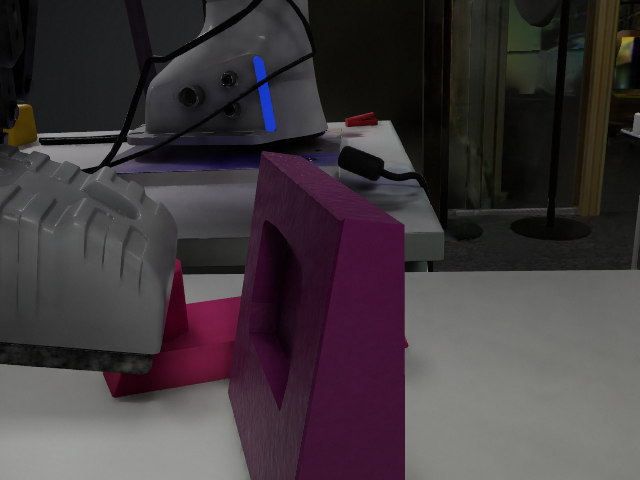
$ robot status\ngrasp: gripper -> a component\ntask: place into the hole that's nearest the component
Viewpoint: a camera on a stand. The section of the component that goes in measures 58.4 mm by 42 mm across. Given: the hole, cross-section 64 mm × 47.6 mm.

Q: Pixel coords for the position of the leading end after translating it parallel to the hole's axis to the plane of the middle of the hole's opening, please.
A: (263, 285)

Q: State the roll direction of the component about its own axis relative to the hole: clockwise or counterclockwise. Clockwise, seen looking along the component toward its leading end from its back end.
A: Clockwise

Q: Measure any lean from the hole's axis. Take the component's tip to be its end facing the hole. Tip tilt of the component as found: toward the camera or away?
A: As found, the tip is tilted 6° toward the camera.

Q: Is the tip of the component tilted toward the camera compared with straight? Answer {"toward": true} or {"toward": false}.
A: {"toward": true}

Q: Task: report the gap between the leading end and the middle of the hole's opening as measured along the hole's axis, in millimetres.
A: 32

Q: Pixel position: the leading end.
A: (171, 280)

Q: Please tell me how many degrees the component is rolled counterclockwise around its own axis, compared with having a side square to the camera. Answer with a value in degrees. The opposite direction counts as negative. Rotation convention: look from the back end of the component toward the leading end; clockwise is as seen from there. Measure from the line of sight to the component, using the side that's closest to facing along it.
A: -27

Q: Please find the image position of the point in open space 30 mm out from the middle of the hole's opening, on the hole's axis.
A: (181, 297)

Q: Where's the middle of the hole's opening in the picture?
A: (271, 302)

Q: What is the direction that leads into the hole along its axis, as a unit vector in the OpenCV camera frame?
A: [0.95, 0.08, 0.30]

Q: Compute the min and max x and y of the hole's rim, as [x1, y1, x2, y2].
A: [249, 220, 302, 411]

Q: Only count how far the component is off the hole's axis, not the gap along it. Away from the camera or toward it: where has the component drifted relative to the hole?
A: Away from it
